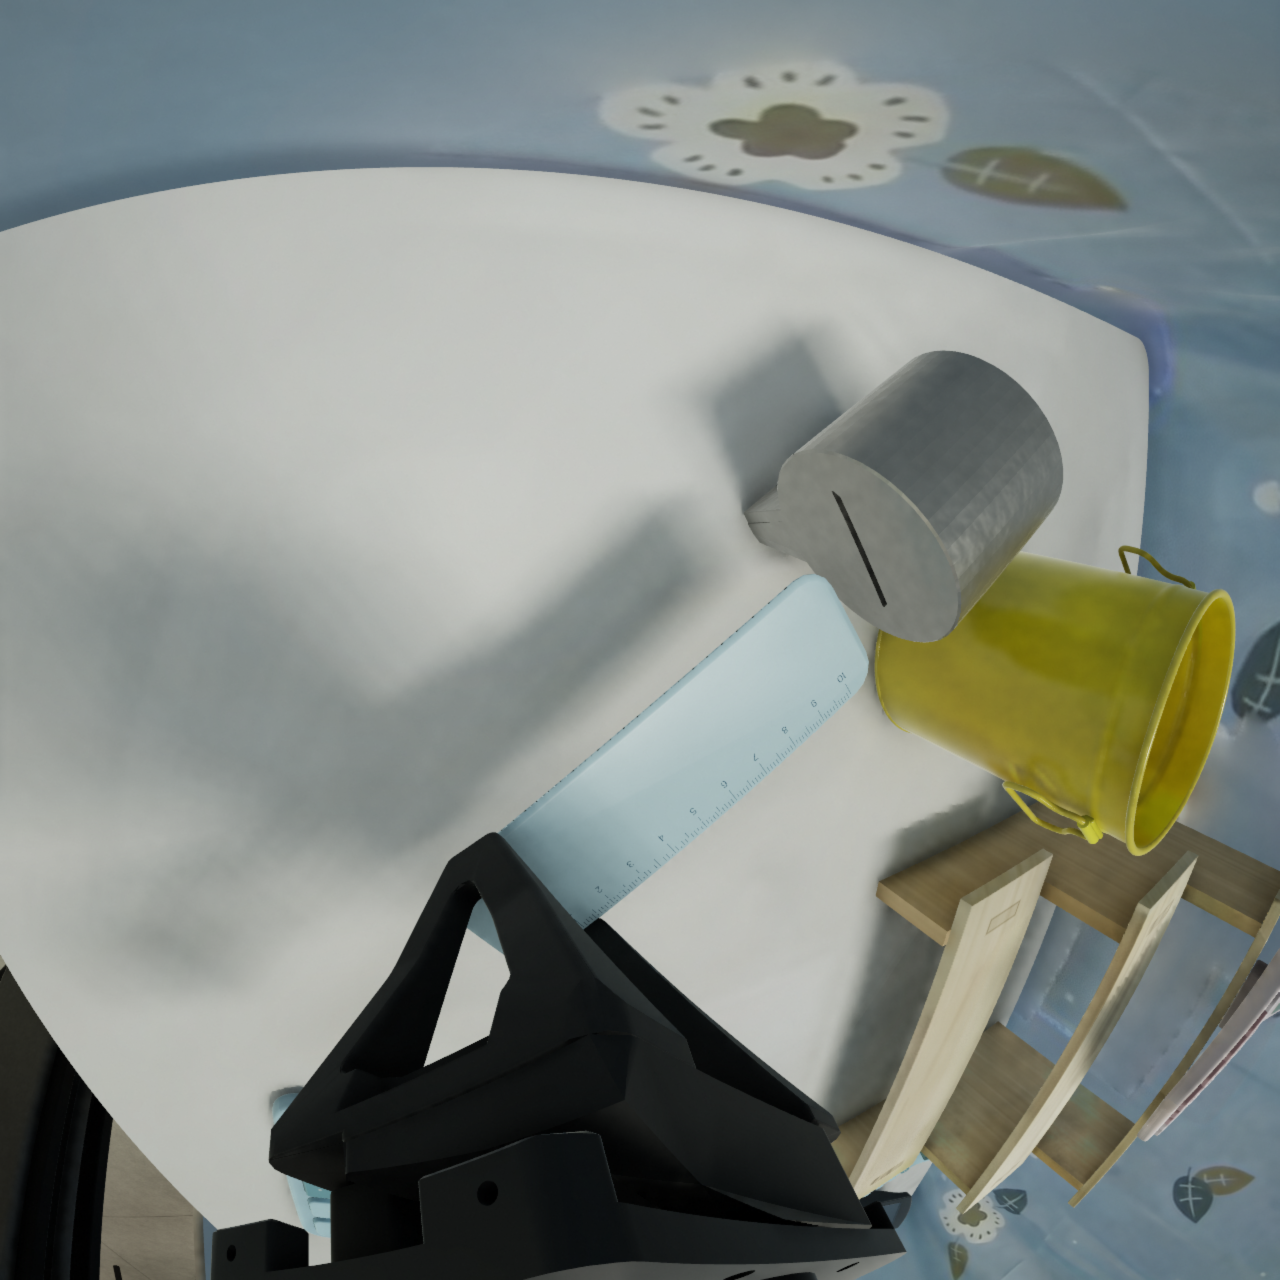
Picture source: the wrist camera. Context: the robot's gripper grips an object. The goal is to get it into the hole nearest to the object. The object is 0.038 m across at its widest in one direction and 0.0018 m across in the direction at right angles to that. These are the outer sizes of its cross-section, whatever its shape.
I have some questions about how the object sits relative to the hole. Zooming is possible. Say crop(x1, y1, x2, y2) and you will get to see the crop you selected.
crop(510, 380, 1090, 960)
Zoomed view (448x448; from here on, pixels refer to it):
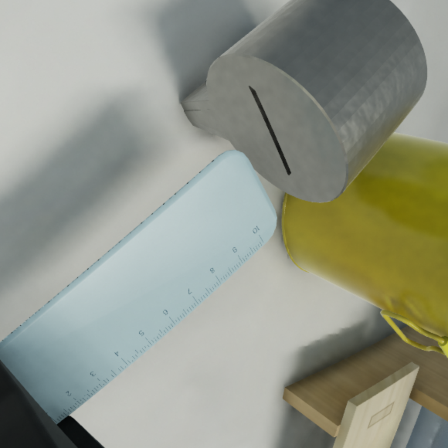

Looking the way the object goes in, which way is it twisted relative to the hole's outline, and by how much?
Counterclockwise, 2°

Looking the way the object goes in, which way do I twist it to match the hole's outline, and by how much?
Clockwise, 2°

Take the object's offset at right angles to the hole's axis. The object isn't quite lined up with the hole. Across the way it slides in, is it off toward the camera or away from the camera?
toward

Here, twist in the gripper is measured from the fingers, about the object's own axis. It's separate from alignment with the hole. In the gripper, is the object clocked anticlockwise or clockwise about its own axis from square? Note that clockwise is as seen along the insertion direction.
Anticlockwise

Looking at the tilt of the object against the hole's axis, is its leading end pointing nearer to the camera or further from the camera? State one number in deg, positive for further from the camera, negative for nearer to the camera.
-4

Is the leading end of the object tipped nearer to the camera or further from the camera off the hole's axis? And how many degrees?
Nearer, 4 degrees

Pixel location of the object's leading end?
x=263, y=185

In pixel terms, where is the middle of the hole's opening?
x=272, y=133

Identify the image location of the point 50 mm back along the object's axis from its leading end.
x=147, y=290

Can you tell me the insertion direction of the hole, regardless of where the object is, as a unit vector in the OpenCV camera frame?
[0.75, -0.64, 0.18]

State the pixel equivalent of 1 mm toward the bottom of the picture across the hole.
2.9

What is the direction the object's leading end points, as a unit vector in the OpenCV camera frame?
[0.76, -0.64, 0.11]

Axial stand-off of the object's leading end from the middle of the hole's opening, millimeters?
17.9 mm

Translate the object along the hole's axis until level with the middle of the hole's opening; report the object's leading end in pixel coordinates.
x=296, y=151

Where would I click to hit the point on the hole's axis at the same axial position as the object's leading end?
x=238, y=165

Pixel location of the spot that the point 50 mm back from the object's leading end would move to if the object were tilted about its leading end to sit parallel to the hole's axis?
x=151, y=292
